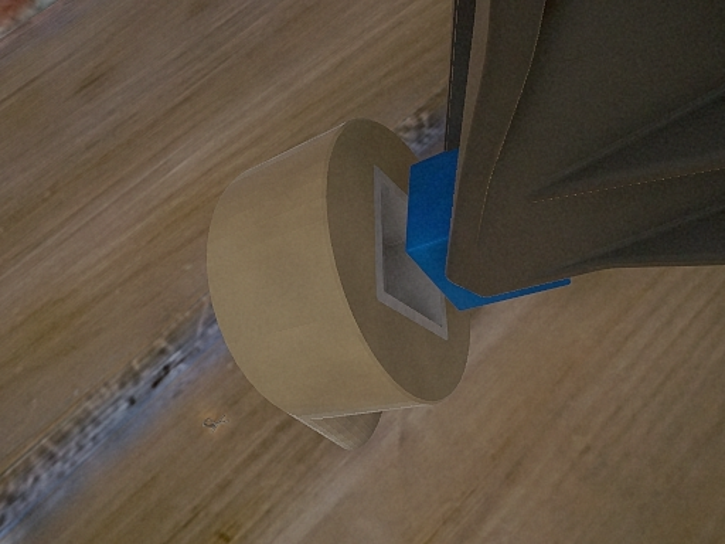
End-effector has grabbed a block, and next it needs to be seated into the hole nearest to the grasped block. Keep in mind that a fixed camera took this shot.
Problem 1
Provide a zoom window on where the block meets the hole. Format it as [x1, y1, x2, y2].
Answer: [280, 130, 550, 400]
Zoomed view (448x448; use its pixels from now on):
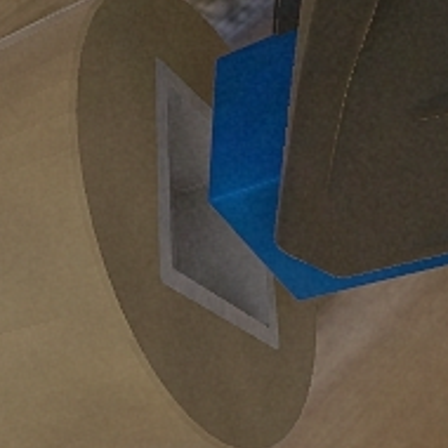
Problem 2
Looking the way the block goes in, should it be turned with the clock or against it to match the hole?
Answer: Against it
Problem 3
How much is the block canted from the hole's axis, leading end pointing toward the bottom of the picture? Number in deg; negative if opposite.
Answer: 1
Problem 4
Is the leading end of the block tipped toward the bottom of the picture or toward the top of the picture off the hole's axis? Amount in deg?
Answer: down, 1 deg
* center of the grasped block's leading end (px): [255, 181]
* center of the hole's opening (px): [220, 209]
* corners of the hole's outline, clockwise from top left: [166, 81], [257, 165], [270, 328], [171, 267]
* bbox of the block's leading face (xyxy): [205, 57, 296, 303]
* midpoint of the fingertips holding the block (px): [301, 174]
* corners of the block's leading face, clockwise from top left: [213, 57], [293, 164], [296, 303], [205, 202]
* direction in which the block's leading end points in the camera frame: [-0.83, 0.26, 0.50]
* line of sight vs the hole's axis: 66 deg
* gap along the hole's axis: 7 mm
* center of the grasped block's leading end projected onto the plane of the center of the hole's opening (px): [208, 195]
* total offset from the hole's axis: 4 mm
